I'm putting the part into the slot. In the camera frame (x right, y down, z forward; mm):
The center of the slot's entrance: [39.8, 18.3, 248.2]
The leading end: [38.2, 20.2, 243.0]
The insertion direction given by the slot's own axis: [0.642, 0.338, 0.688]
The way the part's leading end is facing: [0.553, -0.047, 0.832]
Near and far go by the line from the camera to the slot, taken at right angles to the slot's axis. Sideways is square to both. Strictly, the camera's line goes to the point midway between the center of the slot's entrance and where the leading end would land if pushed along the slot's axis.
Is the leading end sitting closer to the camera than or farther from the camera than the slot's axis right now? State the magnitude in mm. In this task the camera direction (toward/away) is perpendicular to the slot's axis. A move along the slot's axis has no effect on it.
closer, 3.5 mm
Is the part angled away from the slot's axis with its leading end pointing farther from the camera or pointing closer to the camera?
farther
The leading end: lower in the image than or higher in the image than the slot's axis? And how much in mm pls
lower, 2.4 mm
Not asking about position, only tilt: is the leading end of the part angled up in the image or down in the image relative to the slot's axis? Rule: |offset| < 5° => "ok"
up
